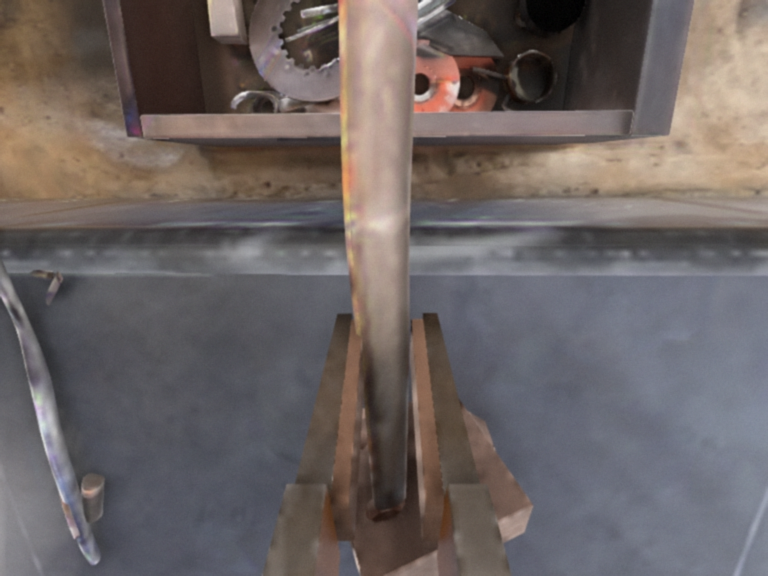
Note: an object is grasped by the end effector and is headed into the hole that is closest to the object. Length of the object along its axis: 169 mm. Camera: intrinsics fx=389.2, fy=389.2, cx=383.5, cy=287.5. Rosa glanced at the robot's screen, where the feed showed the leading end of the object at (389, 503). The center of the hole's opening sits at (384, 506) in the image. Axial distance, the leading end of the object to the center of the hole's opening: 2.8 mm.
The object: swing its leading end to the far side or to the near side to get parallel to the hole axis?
Far side
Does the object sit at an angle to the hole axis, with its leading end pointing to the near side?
Yes
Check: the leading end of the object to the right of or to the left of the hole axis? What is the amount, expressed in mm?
2 mm right
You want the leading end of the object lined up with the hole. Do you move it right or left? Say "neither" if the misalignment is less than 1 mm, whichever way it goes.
Left
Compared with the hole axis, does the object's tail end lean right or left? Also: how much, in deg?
3° right
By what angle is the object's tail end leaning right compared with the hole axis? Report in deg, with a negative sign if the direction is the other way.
3
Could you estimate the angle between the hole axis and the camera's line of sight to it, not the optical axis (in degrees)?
26
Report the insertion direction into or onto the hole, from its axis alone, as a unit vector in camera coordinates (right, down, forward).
[0.05, 0.82, 0.57]
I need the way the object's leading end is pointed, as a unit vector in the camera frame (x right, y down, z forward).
[0.02, 0.92, 0.40]
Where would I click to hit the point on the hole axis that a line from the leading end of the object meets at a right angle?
(384, 501)
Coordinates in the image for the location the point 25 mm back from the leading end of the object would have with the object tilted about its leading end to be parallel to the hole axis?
(386, 458)
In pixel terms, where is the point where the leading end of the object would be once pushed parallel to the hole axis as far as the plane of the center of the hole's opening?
(389, 507)
